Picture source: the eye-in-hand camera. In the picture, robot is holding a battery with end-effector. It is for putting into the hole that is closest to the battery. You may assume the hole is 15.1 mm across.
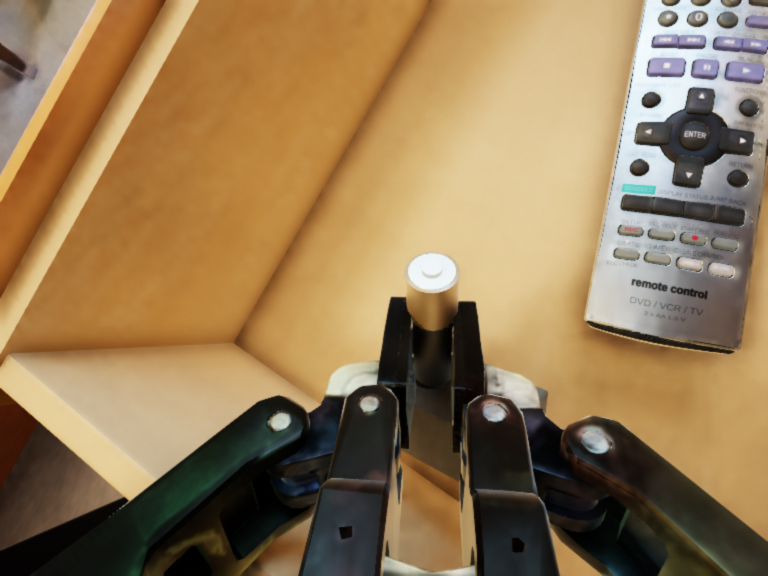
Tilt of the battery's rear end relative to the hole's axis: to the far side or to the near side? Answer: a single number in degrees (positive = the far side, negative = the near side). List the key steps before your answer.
If it were straight, the battery would be seen about 53° from end-on
It's seen about 30° from end-on
Its rear end leans 53 - 30 = 23° to the near side, so its leading end points to the far side
So: -23

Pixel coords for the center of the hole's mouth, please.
(432, 374)

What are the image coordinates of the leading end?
(433, 367)

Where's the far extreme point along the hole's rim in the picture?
(431, 360)

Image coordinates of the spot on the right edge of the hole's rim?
(455, 374)

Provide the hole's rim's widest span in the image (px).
46

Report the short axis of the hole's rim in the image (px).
29

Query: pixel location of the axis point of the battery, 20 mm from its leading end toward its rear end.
(432, 333)

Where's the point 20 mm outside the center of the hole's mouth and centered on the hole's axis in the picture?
(430, 322)

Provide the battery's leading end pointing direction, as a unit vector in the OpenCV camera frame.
[0.08, 0.64, 0.76]

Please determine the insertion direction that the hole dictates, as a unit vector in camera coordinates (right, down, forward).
[0.07, 0.89, 0.46]

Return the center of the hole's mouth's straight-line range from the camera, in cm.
16.3 cm

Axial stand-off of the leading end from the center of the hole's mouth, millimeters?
2.9 mm

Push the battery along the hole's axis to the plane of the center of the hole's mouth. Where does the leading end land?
(433, 374)
